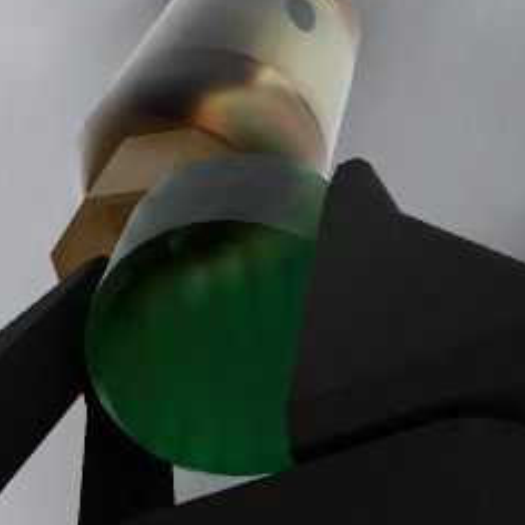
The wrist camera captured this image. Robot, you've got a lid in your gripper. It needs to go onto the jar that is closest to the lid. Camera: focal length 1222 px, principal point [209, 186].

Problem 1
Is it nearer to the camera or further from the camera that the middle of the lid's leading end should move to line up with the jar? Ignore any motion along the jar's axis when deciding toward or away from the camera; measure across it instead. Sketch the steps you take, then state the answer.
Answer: Leading end at [247, 273], jar at [148, 279]
Gap along the axis ≈ 4.6 mm
Pushed straight on, it lands at [253, 254]
Its miss has a component of 63.8 px nearer to the camera
Scale that way ≈ 6.59 px/mm
Offset = 63.8 / 6.59 = 9.7 mm
Answer: Further
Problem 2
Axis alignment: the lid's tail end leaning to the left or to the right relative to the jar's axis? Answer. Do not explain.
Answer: Right
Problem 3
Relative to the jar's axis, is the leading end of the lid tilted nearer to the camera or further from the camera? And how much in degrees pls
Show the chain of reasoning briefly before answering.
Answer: Leading end at [247, 273]
20 mm back along its center line: [229, 351]
If it were straight, that would be at [213, 367]
The difference has a component of 20.1 px nearer to the camera
At about 7.53 px/mm, that's 20.1 / 7.53 = 2.7 mm
Its tail end leans asin(2.7 / 20) = 8° that way, so its leading end points further from the camera
Answer: Further, 8 degrees
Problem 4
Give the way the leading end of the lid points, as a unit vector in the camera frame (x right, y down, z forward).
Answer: [0.12, -0.35, 0.93]
